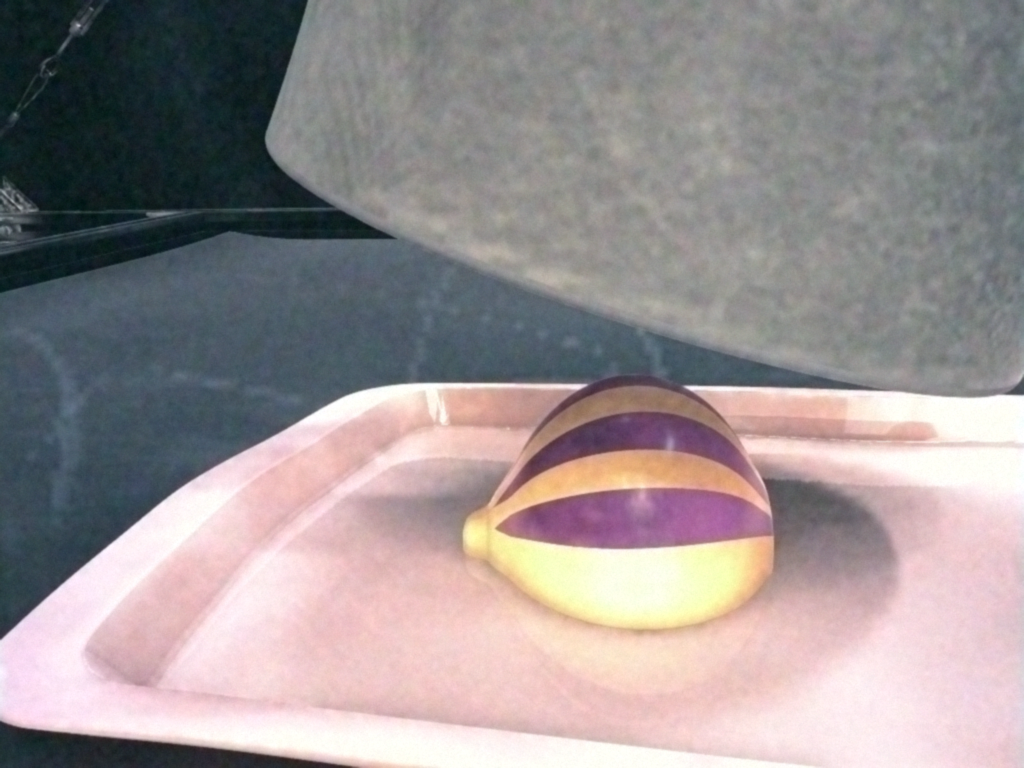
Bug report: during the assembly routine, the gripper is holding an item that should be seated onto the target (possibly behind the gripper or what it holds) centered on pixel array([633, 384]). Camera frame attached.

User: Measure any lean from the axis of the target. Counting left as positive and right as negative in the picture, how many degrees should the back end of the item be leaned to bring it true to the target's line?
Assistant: 19°

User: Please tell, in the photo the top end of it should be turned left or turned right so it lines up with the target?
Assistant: left

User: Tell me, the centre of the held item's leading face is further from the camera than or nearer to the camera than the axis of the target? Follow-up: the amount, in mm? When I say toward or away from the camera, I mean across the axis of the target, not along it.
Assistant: 11 mm further

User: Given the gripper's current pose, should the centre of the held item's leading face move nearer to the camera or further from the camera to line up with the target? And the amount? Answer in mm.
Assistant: 11 mm nearer

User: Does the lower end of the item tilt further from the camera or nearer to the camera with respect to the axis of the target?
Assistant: further

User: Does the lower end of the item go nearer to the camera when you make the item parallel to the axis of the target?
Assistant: yes

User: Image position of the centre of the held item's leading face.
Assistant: x=637, y=244

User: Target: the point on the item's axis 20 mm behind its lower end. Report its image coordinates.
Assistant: x=677, y=126

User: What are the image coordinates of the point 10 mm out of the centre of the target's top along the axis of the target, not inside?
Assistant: x=633, y=324

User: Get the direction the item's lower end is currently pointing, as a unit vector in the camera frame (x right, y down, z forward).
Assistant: [-0.29, 0.90, 0.32]

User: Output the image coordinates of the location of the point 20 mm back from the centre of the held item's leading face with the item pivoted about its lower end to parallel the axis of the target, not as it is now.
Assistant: x=637, y=120

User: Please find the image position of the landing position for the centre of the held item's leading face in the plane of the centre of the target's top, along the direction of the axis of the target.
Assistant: x=637, y=368
